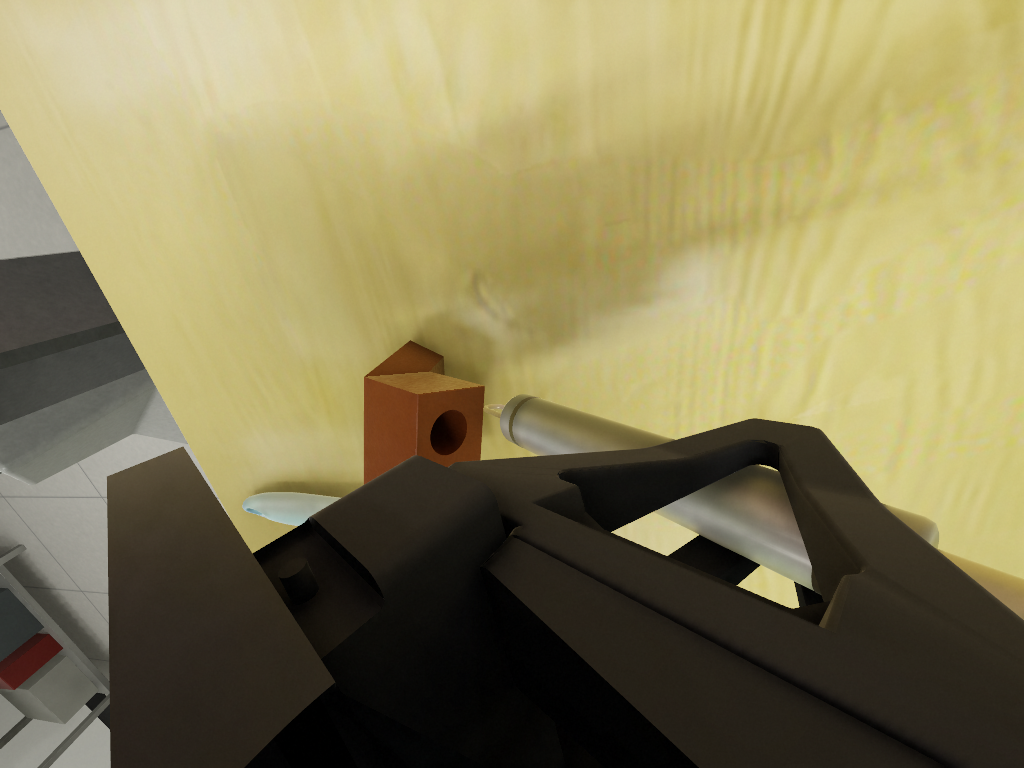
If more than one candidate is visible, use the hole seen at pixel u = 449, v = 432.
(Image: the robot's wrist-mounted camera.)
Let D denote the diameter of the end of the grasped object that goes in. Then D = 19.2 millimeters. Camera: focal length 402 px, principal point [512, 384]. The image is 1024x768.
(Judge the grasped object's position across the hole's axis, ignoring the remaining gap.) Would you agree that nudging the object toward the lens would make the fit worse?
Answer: No
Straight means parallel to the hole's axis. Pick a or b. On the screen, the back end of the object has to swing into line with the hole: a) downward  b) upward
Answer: b
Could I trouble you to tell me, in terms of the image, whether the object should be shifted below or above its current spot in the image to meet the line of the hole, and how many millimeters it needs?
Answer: Below, 16.2 mm
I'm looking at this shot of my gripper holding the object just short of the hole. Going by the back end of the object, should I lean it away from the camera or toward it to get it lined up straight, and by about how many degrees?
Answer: Away from the camera, 12°
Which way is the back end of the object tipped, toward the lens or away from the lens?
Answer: Toward the lens
